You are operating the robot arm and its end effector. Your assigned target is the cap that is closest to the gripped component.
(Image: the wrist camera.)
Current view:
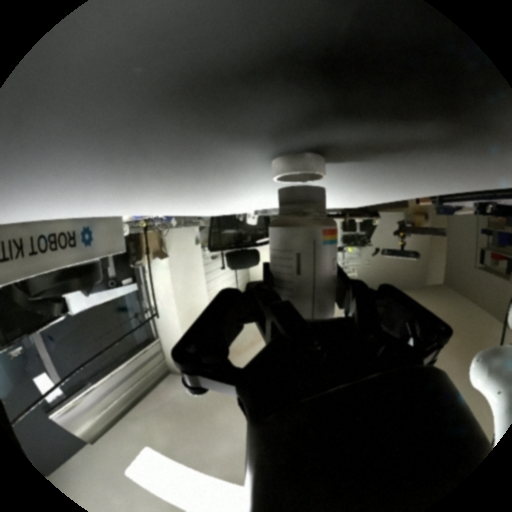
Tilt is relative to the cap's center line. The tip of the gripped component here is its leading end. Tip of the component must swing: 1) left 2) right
1
